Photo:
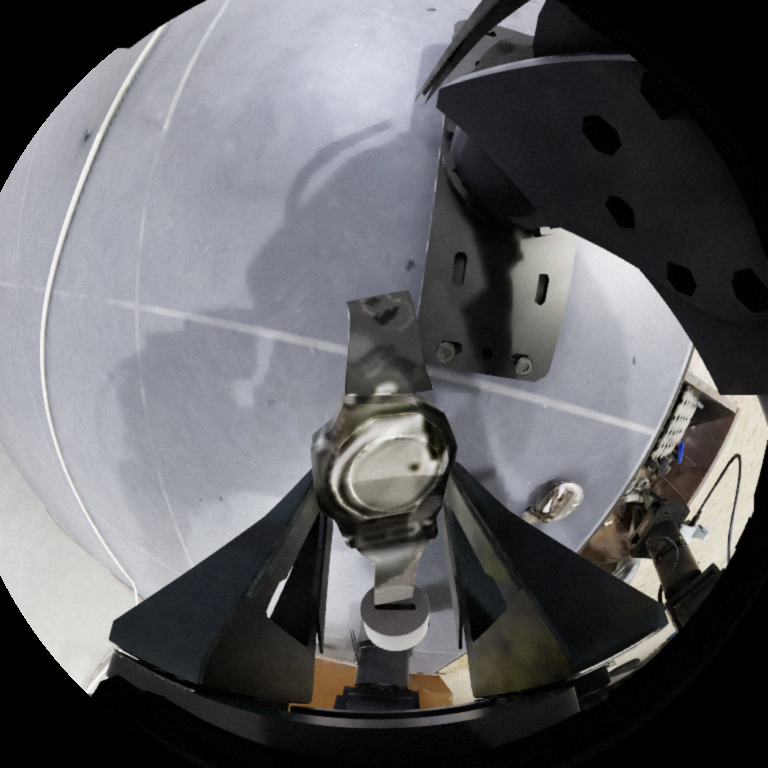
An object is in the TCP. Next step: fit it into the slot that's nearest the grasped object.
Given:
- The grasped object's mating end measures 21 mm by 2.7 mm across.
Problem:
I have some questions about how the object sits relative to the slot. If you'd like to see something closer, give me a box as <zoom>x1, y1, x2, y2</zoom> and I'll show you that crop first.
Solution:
<zoom>310, 540, 440, 670</zoom>
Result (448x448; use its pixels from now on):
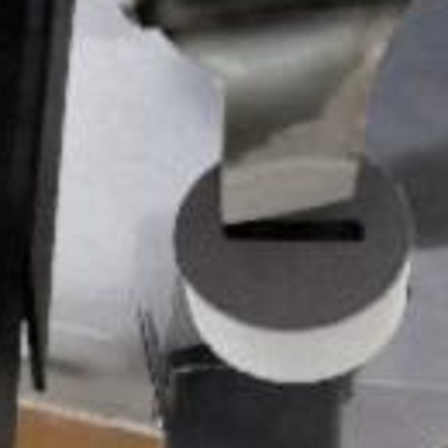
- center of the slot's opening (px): (292, 230)
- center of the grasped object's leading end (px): (288, 208)
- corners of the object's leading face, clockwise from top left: (222, 216), (350, 187), (354, 198), (225, 227)
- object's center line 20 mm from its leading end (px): (284, 148)
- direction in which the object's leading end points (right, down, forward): [0.05, 0.93, 0.35]
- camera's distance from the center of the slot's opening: 17.8 cm
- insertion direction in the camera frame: [0.06, 0.94, 0.35]
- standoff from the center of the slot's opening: 7 mm
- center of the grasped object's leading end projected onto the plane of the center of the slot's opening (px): (290, 227)
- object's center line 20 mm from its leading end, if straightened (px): (283, 147)
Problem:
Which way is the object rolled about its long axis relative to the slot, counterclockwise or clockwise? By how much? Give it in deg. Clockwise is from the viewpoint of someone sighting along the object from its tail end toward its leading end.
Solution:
17 deg counterclockwise
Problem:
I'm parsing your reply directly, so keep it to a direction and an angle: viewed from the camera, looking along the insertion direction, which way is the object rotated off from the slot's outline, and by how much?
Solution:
counterclockwise 17°
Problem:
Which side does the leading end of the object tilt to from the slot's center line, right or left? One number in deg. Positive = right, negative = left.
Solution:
0
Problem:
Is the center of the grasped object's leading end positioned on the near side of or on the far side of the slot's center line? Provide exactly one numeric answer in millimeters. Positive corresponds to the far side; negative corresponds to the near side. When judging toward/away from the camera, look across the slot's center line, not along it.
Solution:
1
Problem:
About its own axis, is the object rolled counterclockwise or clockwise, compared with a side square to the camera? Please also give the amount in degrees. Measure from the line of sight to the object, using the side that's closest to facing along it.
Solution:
11 deg counterclockwise
